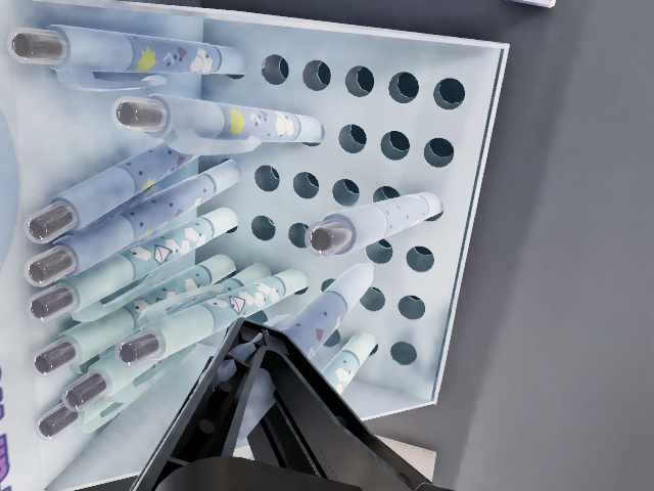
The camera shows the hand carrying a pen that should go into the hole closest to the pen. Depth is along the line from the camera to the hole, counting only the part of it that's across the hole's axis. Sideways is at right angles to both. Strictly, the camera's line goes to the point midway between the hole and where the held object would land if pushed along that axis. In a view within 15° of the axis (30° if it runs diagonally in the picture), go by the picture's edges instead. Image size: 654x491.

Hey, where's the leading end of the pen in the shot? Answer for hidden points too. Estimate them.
(370, 266)
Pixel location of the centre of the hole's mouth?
(379, 251)
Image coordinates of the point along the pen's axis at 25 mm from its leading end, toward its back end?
(353, 284)
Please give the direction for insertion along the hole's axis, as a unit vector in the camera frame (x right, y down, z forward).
[0.26, -0.33, 0.91]
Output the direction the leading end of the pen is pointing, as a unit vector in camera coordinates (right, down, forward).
[0.31, -0.22, 0.93]
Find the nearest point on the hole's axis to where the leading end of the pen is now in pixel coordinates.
(370, 267)
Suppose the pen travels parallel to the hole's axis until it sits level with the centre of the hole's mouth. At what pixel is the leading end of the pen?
(378, 250)
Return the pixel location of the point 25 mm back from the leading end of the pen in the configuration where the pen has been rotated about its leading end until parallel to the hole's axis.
(356, 292)
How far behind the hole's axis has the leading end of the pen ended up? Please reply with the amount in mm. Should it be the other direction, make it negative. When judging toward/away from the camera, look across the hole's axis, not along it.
-0.4
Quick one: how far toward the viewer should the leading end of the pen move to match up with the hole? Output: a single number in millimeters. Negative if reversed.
-0.4
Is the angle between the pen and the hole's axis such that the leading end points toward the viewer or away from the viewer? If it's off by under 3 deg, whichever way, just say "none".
away
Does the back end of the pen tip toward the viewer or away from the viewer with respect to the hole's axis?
toward
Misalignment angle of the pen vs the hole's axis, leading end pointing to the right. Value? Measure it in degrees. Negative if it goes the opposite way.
5
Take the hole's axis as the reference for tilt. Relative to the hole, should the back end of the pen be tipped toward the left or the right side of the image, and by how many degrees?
Toward the right side, 5 degrees
